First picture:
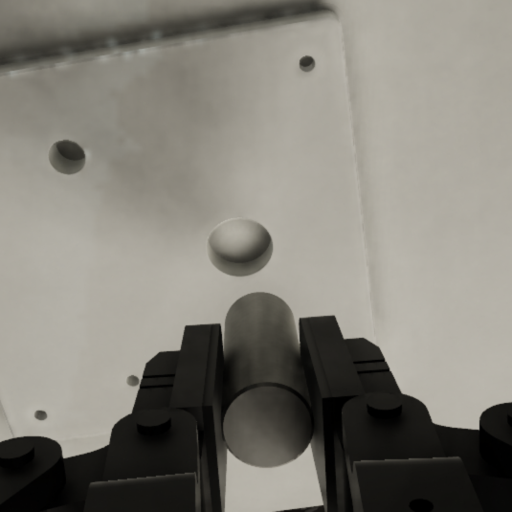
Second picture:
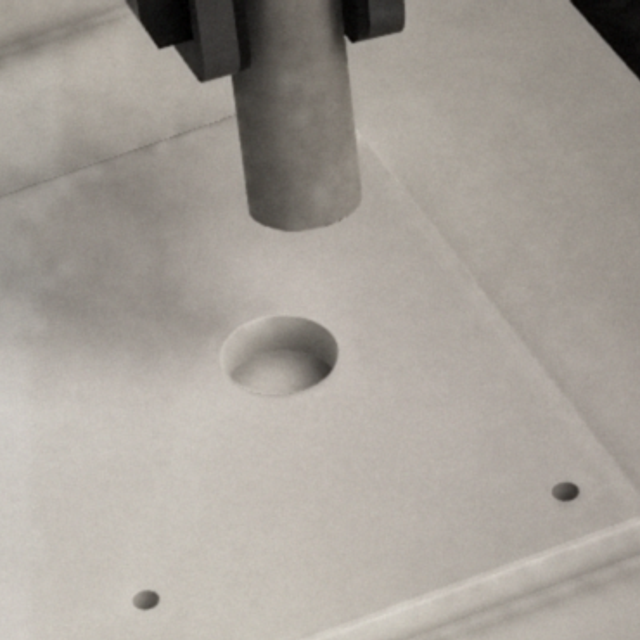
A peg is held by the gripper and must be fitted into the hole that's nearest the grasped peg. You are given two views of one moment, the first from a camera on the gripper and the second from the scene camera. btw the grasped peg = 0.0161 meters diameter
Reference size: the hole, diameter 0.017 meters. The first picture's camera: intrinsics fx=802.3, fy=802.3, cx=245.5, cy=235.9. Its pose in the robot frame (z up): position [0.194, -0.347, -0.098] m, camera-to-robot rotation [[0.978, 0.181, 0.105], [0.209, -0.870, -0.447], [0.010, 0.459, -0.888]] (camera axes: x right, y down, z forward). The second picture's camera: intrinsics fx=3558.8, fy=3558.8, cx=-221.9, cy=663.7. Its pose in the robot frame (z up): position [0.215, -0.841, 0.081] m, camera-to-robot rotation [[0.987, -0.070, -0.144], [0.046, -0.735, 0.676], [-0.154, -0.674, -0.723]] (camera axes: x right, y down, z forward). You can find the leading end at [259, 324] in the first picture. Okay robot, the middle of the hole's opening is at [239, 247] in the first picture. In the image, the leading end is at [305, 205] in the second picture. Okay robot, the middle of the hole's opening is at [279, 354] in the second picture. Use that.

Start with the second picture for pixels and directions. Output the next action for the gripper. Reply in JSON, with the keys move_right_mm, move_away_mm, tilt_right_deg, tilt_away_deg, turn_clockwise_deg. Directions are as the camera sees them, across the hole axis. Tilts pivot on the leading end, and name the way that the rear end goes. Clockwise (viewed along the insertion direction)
{"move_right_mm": -5.2, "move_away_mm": 2.7, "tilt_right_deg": 3, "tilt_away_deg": -13, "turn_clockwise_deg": 0}
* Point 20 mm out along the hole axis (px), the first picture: [239, 287]
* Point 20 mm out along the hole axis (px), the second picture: [271, 252]
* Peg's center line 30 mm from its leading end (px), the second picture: [282, 12]
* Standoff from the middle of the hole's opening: 31 mm
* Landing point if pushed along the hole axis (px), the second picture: [315, 363]
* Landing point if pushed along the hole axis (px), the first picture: [256, 260]

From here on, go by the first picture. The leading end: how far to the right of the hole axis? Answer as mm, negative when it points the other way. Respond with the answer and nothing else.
4

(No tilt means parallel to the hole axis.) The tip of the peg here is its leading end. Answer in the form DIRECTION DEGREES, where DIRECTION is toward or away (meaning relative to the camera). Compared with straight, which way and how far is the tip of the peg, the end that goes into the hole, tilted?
away 13
